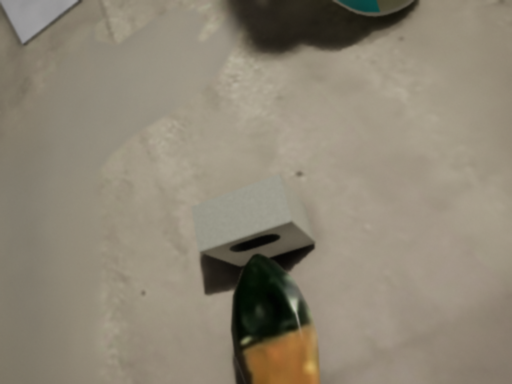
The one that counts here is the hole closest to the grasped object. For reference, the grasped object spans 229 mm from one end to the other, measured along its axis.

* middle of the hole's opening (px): (254, 243)
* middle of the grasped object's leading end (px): (256, 255)
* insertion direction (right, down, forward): [-0.21, -0.89, 0.41]
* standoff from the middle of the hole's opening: 0.007 m
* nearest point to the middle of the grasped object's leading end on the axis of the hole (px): (257, 256)
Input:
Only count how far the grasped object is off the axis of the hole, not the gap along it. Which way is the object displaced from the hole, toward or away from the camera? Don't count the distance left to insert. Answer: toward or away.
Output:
toward
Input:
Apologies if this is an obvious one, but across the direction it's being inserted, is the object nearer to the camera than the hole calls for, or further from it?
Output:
nearer
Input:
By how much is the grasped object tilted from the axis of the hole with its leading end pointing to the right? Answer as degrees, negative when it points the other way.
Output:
0.5
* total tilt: 0.8°
